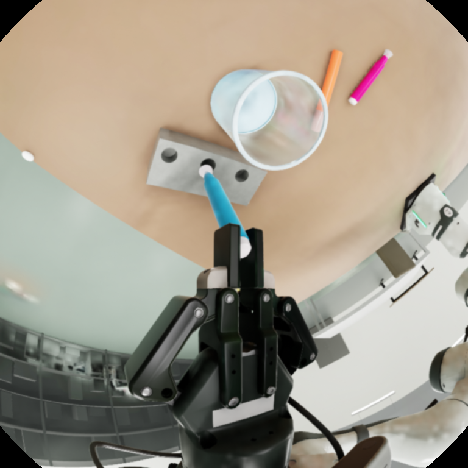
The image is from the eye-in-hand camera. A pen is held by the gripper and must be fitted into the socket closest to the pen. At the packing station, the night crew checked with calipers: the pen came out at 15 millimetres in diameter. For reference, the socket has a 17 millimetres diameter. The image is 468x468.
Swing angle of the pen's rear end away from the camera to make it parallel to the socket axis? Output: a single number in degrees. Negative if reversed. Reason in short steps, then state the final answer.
If it were straight, the pen would be seen about 29° from end-on
It's seen about 25° from end-on
Its rear end leans 29 - 25 = 4° nearer to the camera, so its leading end points further from the camera
So: 4
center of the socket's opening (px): (208, 165)
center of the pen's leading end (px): (205, 170)
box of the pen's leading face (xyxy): [199, 164, 211, 176]
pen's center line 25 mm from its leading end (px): (209, 180)
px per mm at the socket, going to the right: 0.9
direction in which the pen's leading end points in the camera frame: [-0.28, -0.63, 0.72]
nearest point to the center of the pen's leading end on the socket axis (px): (208, 166)
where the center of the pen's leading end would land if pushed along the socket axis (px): (205, 169)
